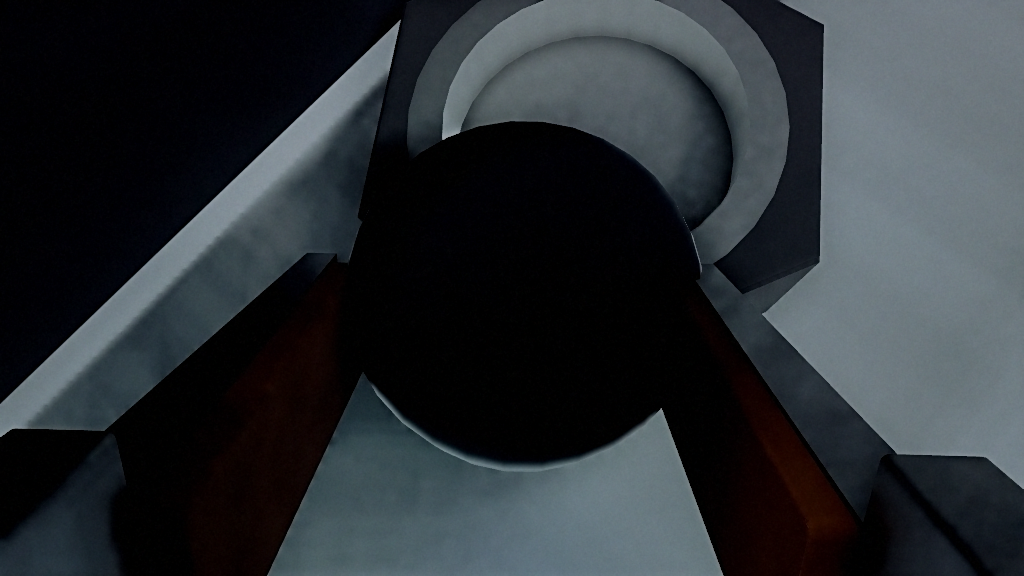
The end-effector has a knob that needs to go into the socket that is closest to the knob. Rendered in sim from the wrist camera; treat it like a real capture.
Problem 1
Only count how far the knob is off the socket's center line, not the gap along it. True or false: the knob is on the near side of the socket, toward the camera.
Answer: True
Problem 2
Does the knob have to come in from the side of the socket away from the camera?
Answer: No
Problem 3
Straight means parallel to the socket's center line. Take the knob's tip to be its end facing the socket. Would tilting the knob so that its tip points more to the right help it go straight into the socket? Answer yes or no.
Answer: yes
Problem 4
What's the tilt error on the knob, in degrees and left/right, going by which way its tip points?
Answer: 6° left
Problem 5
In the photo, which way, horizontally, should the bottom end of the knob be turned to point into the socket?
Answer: Right
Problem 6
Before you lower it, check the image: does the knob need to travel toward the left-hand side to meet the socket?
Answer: No
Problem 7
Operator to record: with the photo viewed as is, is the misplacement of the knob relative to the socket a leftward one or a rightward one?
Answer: Leftward
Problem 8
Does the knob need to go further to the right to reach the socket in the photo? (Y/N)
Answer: Y
